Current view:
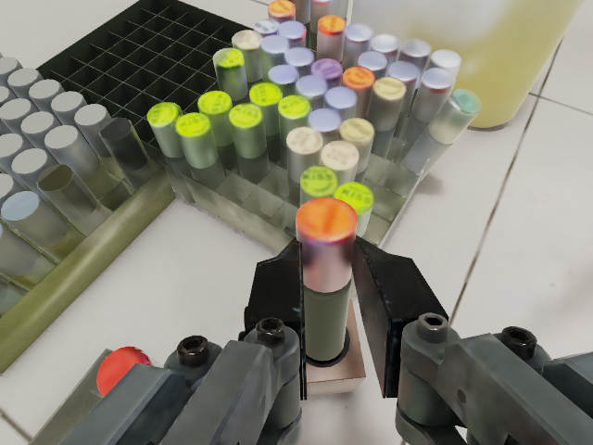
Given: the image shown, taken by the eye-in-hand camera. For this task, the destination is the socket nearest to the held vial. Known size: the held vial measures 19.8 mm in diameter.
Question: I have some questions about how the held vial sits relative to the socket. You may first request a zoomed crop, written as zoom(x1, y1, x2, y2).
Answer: zoom(230, 225, 450, 445)
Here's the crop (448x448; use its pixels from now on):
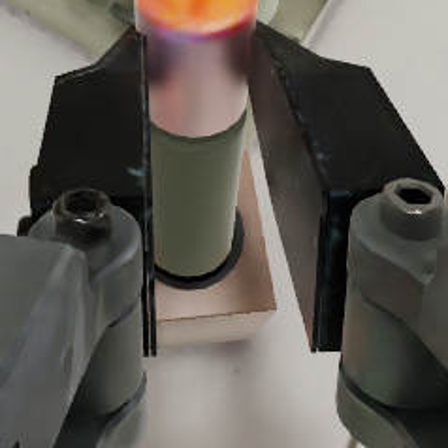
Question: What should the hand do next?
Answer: Swing the held vial's upper end 15 deg down in the image, pivoting on its leading end. Move the held vial 3.8 mm up in the image. Then slide it straight in.
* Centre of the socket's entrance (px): [187, 230]
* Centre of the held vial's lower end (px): [187, 238]
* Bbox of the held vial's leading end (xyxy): [144, 200, 230, 279]
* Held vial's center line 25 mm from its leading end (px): [189, 174]
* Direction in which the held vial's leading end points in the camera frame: [0.03, 0.73, 0.69]
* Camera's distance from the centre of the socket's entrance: 19.0 cm
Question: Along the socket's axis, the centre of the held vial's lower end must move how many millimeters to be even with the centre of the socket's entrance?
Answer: Unclear when looking along the axis: roughly 0 to 19 mm. A look from the side would help.
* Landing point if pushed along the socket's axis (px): [185, 247]
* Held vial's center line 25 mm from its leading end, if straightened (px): [194, 206]
